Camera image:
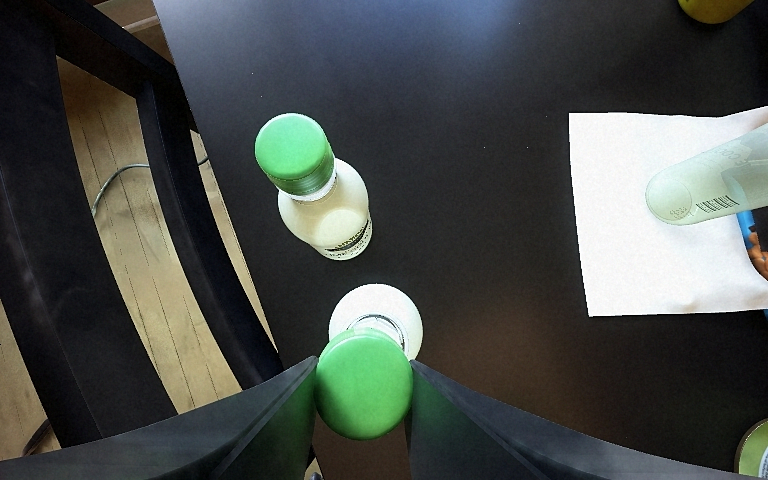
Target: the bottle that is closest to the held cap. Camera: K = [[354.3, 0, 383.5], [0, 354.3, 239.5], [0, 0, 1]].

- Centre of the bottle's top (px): (372, 352)
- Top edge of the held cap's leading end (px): (362, 326)
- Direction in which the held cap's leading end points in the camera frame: [-0.09, 0.15, 0.99]
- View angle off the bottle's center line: 9°
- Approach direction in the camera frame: [-0.01, 0.15, 0.99]

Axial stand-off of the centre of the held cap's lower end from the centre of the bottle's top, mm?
Unclear from nearly end-on: probably 2 to 15 mm. A side view would settle it.
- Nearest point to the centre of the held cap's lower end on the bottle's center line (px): (371, 358)
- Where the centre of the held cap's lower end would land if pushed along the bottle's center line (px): (364, 364)

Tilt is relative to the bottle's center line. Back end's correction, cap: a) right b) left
b

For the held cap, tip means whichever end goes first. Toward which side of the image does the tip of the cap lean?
Left

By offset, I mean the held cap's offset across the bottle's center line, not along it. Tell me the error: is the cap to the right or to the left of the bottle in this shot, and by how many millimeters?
To the left, 2.5 millimeters

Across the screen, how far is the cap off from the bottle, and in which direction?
2.5 mm to the left

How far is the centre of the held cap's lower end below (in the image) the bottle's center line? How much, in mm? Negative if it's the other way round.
3.7

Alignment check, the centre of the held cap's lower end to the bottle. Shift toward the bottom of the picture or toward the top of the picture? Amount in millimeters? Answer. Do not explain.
3.7 mm up
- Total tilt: 5°
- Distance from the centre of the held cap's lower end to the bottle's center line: 4.4 mm
